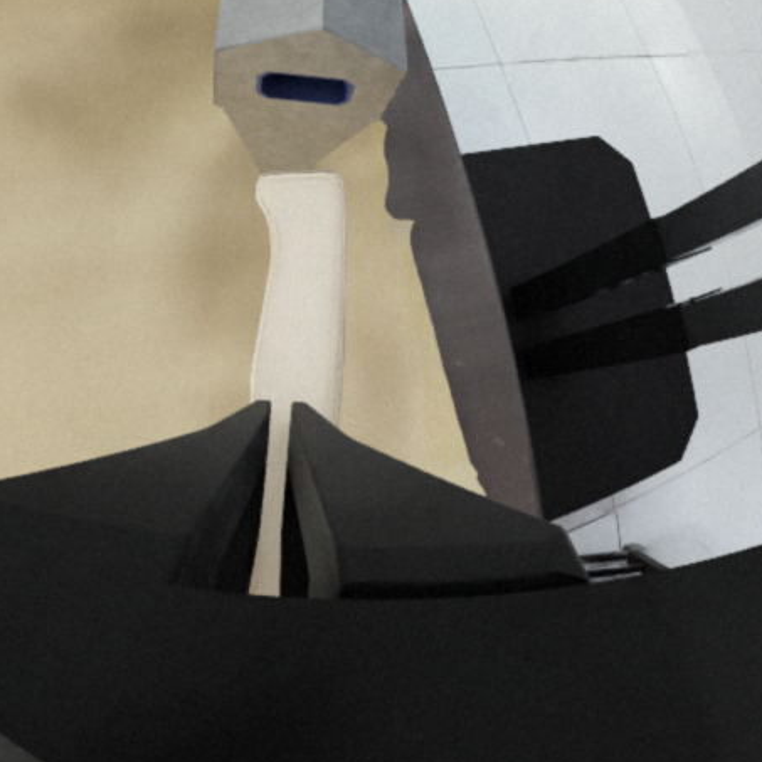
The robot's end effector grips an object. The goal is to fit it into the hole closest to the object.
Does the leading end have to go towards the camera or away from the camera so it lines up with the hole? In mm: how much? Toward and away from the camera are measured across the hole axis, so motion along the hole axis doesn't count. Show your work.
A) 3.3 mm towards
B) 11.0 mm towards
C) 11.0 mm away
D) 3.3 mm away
Leading end at [302, 176], hole at [304, 89]
Gap along the axis ≈ 26.5 mm
Pushed straight in, it lands at [305, 82]
Its miss has a component of 6.4 px towards the camera
Scale that way ≈ 1.93 px/mm
Offset = 6.4 / 1.93 = 3.3 mm
=> D

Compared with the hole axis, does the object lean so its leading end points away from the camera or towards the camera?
Away

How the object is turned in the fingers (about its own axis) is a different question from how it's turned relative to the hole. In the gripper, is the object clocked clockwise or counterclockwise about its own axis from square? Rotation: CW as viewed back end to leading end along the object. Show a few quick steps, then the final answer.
Across its leading end, its midline runs from [262, 178] to [342, 174]
Square in the fingers, that would run from [261, 174] to [342, 178]
So it's rolled about 10° counterclockwise
=> Counterclockwise

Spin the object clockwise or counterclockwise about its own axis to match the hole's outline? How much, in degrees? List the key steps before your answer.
Across its leading end, its midline runs from [262, 178] to [342, 174]
Matched to the hole, that would run from [262, 172] to [341, 180]
So it's rolled about 18° counterclockwise
=> Clockwise, 18 degrees

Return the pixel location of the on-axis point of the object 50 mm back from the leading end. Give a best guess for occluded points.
[290, 383]

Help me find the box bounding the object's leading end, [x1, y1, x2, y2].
[260, 166, 343, 185]

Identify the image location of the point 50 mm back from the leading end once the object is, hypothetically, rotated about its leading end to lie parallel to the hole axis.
[291, 386]

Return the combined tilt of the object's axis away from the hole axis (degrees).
7 degrees
